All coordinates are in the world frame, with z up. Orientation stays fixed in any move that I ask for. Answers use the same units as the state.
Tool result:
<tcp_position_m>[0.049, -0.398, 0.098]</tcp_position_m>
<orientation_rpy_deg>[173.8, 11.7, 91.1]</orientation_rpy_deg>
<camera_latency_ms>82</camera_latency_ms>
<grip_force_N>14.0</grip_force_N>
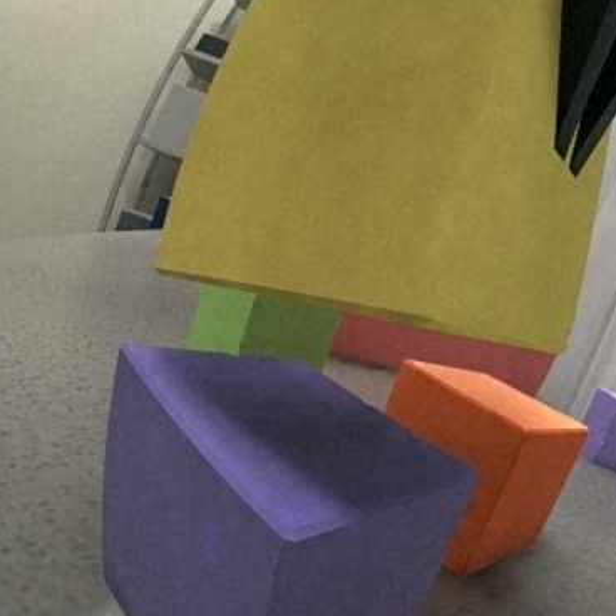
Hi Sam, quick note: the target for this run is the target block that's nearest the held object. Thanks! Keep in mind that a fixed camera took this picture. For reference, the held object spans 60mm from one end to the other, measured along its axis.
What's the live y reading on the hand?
-0.398 m
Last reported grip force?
14.0 N
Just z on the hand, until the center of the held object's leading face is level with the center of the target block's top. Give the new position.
[0.049, -0.398, 0.078]
